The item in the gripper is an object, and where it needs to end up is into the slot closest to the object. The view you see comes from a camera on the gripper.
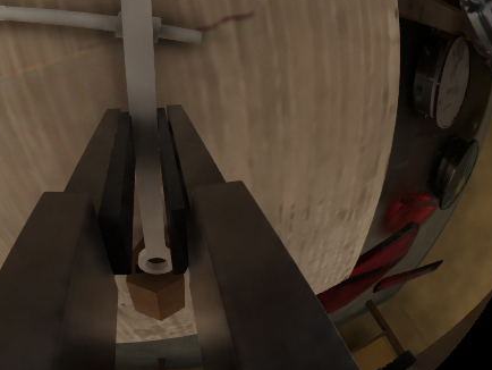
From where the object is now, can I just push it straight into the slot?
No. Roll the object 3.6° counterclockwise, as seen from its back end. Move the object 1.4 mm left and 3.6 mm to the far side. Then guide it straight in.

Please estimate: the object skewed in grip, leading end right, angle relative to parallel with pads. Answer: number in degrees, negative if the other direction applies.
0.3

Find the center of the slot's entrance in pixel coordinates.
[154, 267]

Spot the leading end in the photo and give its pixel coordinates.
[158, 270]

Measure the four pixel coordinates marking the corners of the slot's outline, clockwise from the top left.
[135, 264], [172, 261], [173, 270], [135, 273]

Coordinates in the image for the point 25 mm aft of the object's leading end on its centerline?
[153, 232]

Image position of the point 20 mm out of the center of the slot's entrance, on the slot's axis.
[149, 237]

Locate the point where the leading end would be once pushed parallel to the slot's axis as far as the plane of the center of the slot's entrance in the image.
[158, 273]
